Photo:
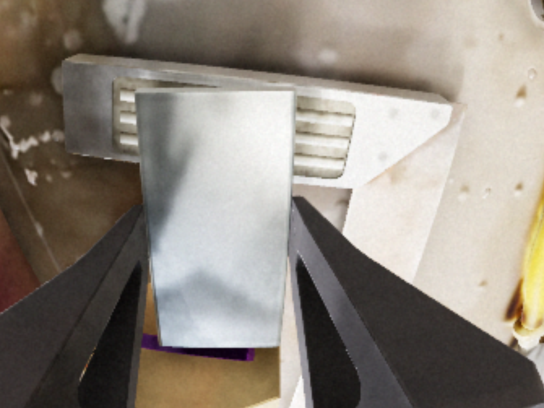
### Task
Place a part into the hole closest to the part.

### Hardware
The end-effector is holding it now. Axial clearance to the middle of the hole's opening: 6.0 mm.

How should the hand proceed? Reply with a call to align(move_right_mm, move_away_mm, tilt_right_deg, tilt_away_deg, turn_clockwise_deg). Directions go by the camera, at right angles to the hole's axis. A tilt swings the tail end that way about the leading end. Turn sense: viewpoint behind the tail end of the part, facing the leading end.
align(-9.9, 2.6, 4, 1, 5)
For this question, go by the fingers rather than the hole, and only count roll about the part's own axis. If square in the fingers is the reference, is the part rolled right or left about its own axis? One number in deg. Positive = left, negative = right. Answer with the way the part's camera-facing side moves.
1
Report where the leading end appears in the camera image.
(219, 342)
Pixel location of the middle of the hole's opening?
(187, 347)
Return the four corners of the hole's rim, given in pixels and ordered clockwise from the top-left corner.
(131, 332), (248, 347), (247, 360), (126, 344)
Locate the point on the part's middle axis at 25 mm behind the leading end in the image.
(218, 281)
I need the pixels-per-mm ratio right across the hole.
3.1
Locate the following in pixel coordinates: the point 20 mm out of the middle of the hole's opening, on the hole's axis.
(189, 302)
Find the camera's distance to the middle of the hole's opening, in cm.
15.1 cm
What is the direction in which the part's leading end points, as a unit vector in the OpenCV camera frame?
[0.02, 0.96, 0.27]
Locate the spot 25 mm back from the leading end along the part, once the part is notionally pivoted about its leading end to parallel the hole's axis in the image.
(224, 280)
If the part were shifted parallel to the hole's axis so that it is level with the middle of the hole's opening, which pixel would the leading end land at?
(218, 354)
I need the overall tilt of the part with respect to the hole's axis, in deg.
4°
